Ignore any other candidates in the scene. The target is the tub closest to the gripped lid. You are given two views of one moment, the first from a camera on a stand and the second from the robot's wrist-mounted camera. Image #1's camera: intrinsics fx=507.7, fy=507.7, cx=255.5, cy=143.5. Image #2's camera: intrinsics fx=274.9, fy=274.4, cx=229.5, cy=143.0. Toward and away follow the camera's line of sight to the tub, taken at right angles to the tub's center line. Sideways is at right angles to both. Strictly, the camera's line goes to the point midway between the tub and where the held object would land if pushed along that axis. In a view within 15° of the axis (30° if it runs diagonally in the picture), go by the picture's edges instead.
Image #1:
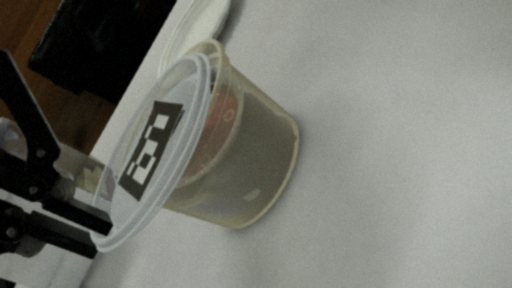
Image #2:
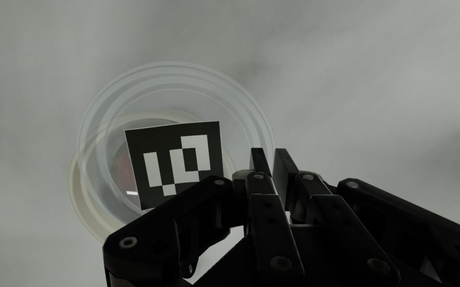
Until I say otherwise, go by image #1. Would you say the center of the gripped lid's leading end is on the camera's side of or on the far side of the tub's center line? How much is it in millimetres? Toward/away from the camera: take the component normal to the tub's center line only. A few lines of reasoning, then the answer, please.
Image #1: leading end at (158, 153), tub at (164, 119)
Image #2: leading end at (180, 158), tub at (155, 195)
Let g be the gap along the axis, d the offset away from image #1's camera, and s the offset downward in image #1
s ≈ 19.2 mm
In image #1 it looks -5.8 mm out along the axis: 0.96 g + 0.3 d - 0.01 s = -5.8
In image #2 it looks -26.4 mm out along the axis: 0.54 g + 0.76 d - 0.37 s = -26.4
Solving: g = 2.7 mm, d = -27.3 mm
So: Camera's side, 27.3 mm
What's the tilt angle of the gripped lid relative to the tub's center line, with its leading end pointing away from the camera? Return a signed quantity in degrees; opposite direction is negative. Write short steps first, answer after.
Leading end at (158, 153)
10 mm back along its center line: (142, 145)
If it were straight, that would be at (142, 145)
The difference has a component of 0.1 px away from the camera
At about 0.53 px/mm, that's 0.1 / 0.53 = 0.2 mm
Its back end leans asin(0.2 / 10) = 1° that way, so its leading end points towards the camera
So: -1
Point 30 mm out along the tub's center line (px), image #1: (121, 95)
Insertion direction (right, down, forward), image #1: [0.77, 0.44, 0.46]
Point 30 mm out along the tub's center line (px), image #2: (143, 222)
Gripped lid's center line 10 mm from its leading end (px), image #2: (178, 165)
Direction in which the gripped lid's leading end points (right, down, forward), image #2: [-0.04, -0.36, 0.93]
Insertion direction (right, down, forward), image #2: [-0.04, -0.34, 0.94]
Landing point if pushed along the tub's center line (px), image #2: (180, 156)
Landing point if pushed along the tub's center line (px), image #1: (162, 155)
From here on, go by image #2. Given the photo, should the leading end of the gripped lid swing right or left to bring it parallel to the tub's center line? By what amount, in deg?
Right, 1°
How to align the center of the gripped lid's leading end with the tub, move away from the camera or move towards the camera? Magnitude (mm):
Away, 32.8 mm
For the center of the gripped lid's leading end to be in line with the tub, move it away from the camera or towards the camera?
Away
